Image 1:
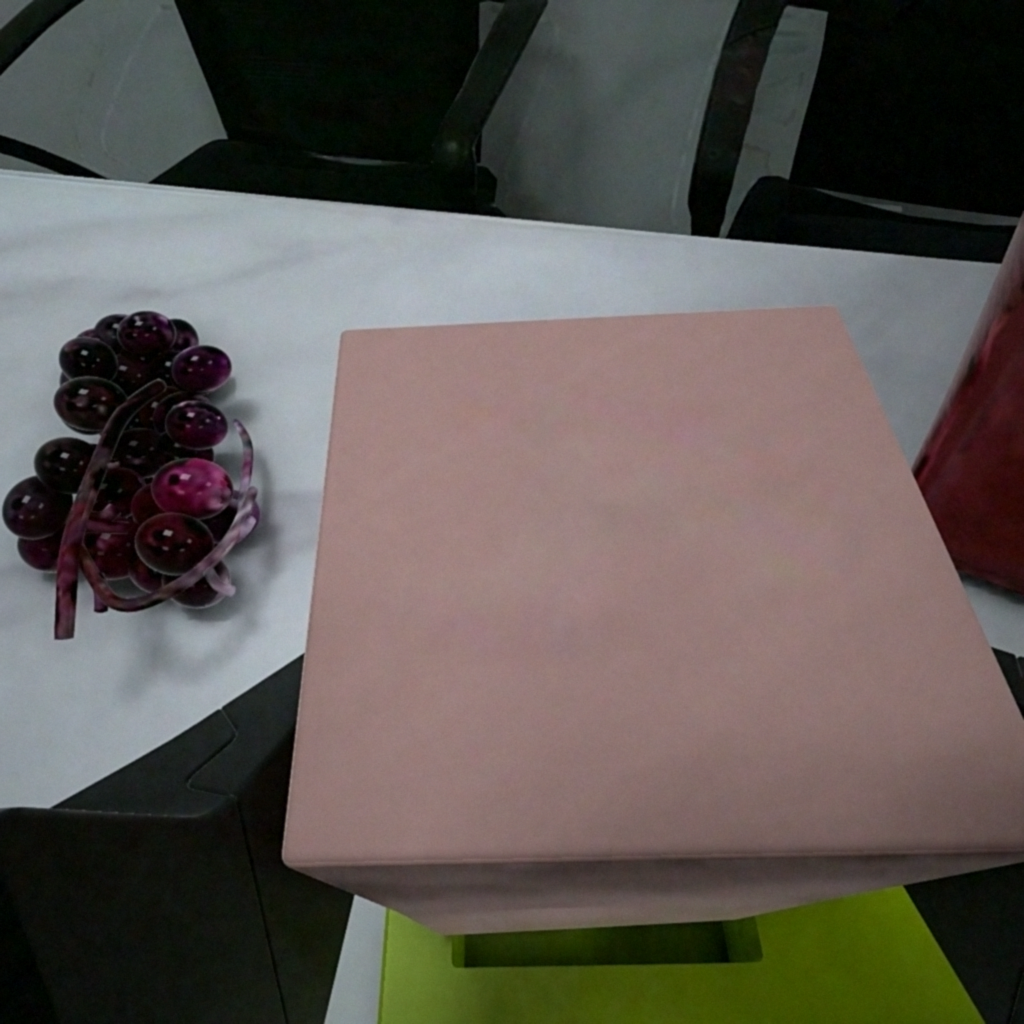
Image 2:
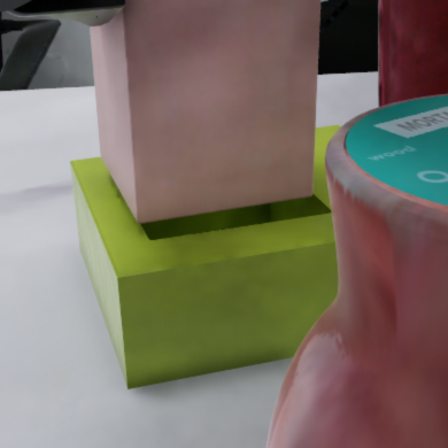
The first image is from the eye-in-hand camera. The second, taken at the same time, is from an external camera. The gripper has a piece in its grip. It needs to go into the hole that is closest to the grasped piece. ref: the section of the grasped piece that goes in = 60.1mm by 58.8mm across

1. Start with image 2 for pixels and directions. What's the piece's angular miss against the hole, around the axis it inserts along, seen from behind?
2 degrees counterclockwise
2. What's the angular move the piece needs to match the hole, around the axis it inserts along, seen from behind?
2 degrees clockwise
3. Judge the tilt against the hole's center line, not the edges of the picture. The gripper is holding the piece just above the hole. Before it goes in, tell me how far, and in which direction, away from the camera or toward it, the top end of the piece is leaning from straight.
3 degrees, toward the camera
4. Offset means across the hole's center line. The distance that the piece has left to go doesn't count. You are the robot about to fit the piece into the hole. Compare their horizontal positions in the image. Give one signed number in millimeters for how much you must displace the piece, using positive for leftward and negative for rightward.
-5.2 mm
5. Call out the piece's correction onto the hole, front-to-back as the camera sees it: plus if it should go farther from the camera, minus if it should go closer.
-3.8 mm
